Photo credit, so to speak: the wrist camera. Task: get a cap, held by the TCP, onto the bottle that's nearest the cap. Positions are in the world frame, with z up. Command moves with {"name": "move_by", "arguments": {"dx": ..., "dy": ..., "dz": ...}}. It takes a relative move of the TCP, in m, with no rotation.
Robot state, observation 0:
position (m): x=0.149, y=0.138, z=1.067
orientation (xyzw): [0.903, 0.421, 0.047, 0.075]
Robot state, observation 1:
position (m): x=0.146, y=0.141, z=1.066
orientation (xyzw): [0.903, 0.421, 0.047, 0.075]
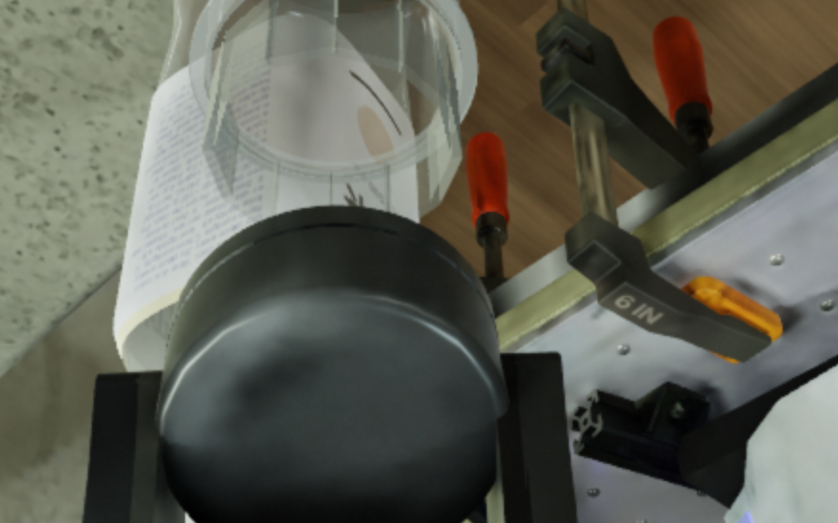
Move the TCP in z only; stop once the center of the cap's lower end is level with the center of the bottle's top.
{"name": "move_by", "arguments": {"dx": 0.000, "dy": 0.000, "dz": -0.026}}
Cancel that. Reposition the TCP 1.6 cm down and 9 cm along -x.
{"name": "move_by", "arguments": {"dx": -0.090, "dy": 0.000, "dz": -0.016}}
